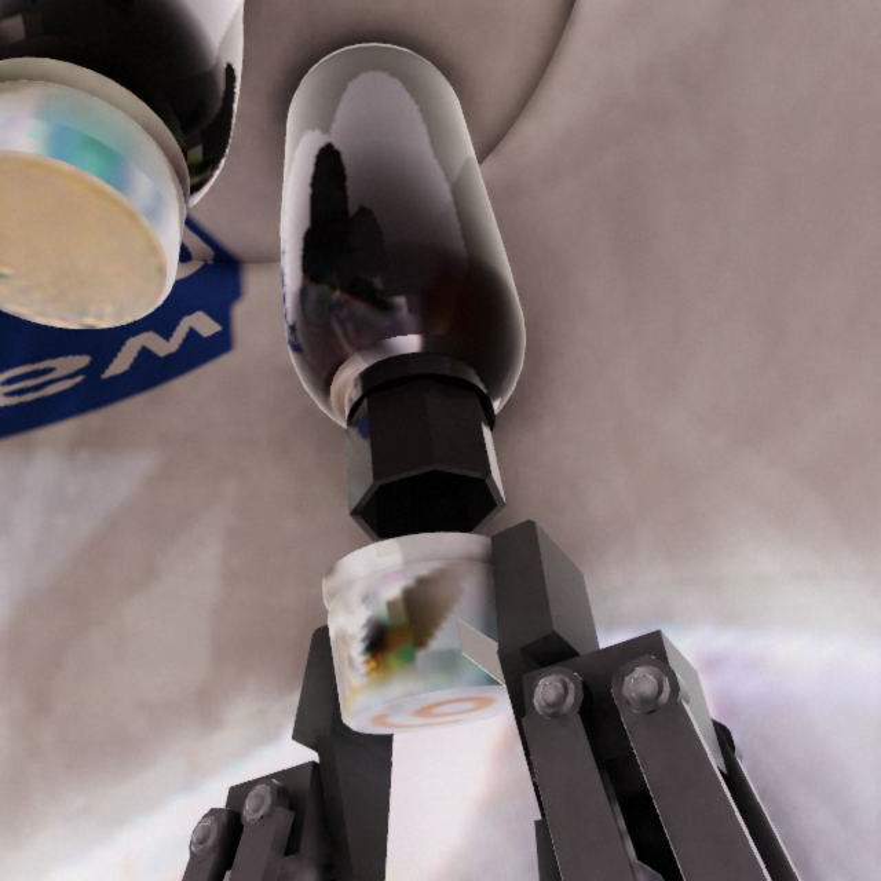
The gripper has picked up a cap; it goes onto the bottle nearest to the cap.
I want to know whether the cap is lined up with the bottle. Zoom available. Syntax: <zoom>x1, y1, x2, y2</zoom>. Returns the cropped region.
<zoom>270, 410, 640, 780</zoom>
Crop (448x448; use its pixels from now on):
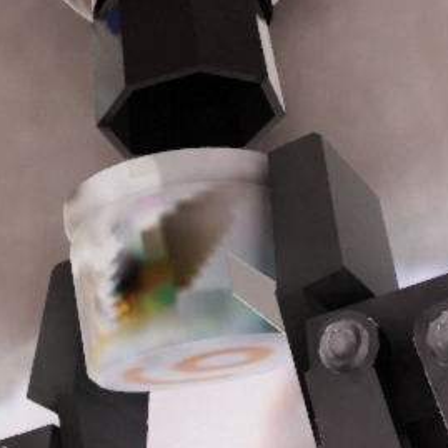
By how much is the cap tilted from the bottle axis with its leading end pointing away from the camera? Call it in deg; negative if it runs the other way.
-3.8
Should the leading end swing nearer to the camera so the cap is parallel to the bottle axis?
no
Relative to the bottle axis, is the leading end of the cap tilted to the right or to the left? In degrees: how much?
left, 2.3°
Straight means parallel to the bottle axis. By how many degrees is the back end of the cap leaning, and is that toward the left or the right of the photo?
2.3°, toward the right.
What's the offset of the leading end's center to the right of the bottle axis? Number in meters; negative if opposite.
-0.003
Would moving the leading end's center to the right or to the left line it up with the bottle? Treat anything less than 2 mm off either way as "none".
right
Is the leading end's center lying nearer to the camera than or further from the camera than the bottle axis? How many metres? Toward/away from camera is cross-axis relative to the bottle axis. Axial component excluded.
further, 0.002 m
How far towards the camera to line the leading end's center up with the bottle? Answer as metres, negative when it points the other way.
0.002
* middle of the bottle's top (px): [191, 120]
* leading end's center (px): [182, 199]
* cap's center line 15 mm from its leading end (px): [201, 313]
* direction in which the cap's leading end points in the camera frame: [-0.17, -0.83, 0.54]
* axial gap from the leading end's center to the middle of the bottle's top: 0.011 m
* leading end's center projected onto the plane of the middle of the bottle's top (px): [174, 130]
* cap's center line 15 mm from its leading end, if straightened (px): [196, 311]
